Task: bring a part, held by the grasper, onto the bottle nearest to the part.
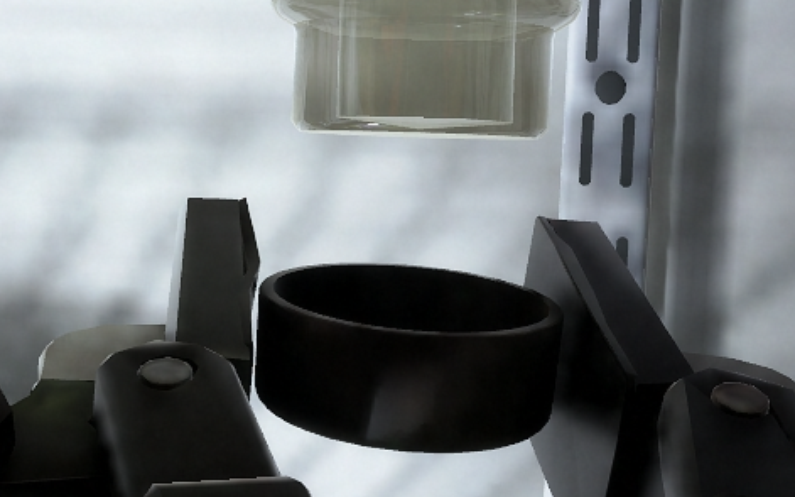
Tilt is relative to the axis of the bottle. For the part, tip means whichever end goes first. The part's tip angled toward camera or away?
toward
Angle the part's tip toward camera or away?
away
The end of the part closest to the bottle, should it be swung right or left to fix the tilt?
It should be swung left.
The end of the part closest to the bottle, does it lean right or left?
It leans right.
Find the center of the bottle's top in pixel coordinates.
(418, 135)
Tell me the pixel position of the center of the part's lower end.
(410, 295)
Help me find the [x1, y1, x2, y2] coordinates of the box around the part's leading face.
[259, 261, 563, 336]
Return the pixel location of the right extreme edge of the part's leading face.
(564, 309)
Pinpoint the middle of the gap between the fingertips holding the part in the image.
(383, 284)
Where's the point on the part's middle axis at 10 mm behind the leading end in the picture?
(401, 391)
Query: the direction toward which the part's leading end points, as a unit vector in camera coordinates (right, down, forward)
[0.06, -0.98, -0.20]
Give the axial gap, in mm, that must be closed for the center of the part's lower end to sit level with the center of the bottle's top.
15.8 mm
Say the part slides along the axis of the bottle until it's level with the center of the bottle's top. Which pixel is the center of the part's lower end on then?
(417, 136)
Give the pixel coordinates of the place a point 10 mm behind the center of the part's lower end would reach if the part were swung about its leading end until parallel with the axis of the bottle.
(405, 395)
